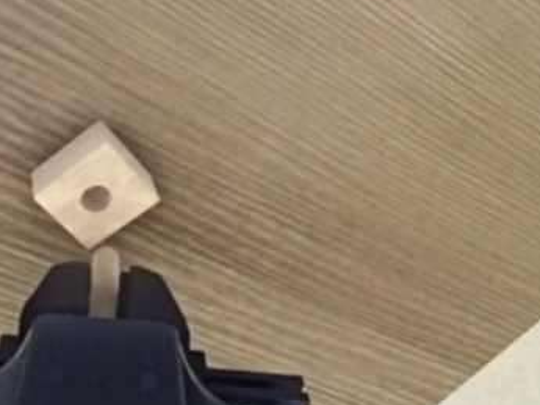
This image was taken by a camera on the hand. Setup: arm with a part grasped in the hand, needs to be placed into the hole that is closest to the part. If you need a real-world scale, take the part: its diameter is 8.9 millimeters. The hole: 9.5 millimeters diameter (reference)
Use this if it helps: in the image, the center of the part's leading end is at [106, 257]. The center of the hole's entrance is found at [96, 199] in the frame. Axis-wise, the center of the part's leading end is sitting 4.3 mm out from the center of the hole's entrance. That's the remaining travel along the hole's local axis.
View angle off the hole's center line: 32 degrees
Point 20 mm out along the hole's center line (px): [104, 234]
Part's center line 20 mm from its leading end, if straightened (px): [114, 294]
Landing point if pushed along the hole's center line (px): [104, 250]

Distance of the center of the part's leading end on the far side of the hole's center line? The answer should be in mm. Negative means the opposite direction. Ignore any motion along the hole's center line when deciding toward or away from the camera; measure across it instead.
21

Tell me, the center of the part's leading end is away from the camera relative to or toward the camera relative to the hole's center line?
Away

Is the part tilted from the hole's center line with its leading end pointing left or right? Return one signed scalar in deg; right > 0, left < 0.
8

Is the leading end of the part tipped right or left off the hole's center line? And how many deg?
Right, 8 degrees

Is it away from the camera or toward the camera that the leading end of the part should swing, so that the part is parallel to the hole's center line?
Toward

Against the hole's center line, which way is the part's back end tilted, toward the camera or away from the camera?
Toward
